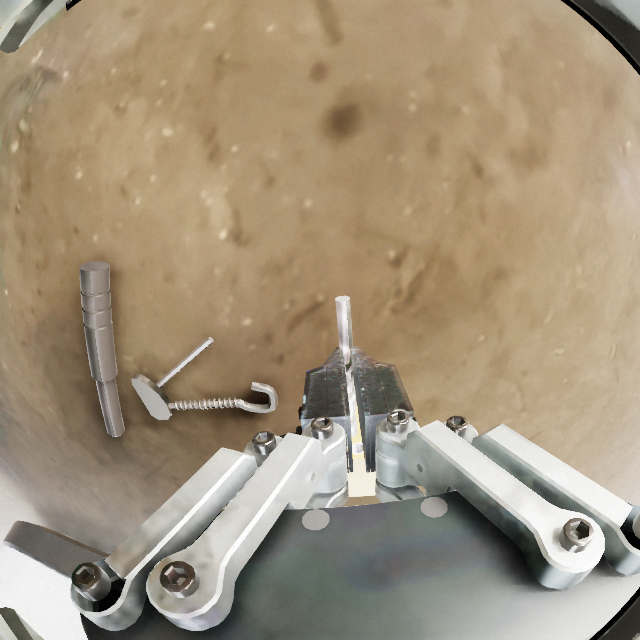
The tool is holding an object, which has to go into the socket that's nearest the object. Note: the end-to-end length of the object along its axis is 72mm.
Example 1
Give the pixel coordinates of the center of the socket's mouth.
(358,448)
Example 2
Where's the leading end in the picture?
(351,432)
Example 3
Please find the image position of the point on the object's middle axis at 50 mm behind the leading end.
(346,347)
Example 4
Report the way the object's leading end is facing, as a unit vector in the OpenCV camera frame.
[0.10, 0.89, 0.44]
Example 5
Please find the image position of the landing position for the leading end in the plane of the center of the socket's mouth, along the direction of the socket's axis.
(356,455)
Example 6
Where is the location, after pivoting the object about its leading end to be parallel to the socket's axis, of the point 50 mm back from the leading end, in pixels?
(332,347)
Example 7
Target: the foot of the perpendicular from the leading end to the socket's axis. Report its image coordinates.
(353,425)
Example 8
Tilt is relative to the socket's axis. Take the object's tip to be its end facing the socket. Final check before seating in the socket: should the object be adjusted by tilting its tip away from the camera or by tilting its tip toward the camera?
It should be adjusted by tilting its tip 3° toward the camera.
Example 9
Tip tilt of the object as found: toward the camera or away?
As found, the tip is tilted 3° away from the camera.
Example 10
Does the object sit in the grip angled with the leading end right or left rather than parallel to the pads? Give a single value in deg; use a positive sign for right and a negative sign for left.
1
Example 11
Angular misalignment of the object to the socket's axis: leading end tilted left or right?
left
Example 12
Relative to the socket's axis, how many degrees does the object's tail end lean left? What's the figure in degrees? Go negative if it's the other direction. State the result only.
-6
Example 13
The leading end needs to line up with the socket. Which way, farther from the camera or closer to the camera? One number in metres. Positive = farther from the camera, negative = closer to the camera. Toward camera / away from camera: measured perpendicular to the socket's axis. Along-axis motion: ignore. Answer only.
0.0050
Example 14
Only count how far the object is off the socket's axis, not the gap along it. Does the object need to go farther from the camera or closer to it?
Farther from the camera, by 5.0 mm.
